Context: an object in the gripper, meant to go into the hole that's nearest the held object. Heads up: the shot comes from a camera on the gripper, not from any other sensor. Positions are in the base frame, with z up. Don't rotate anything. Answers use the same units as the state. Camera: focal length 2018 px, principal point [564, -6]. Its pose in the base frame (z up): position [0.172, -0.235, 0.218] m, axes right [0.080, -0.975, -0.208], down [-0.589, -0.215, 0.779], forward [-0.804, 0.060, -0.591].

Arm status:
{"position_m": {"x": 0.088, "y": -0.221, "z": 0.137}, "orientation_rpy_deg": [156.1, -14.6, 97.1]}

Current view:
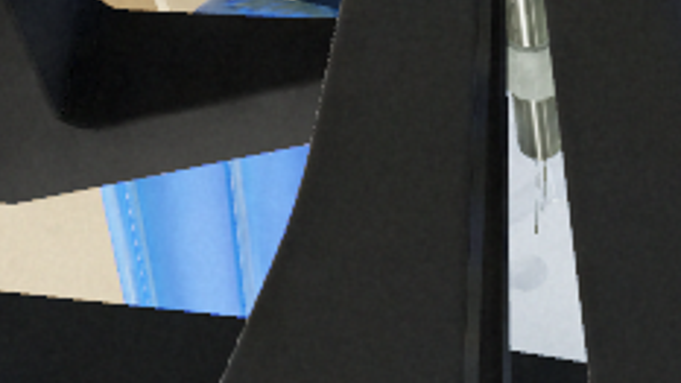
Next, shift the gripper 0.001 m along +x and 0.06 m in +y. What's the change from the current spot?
{"x": 0.001, "y": 0.060, "z": 0.000}
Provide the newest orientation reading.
[156.1, -14.6, 97.1]
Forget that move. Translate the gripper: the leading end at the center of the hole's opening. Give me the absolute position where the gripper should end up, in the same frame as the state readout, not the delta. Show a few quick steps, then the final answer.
Now at {"x": 0.088, "y": -0.221, "z": 0.137}
Move by {"x": -0.013, "y": 0.001, "z": -0.002}
x: 0.088 - 0.013 = 0.075
y: -0.221 + 0.001 = -0.220
z: 0.137 - 0.002 = 0.135
Final answer: {"x": 0.075, "y": -0.220, "z": 0.135}
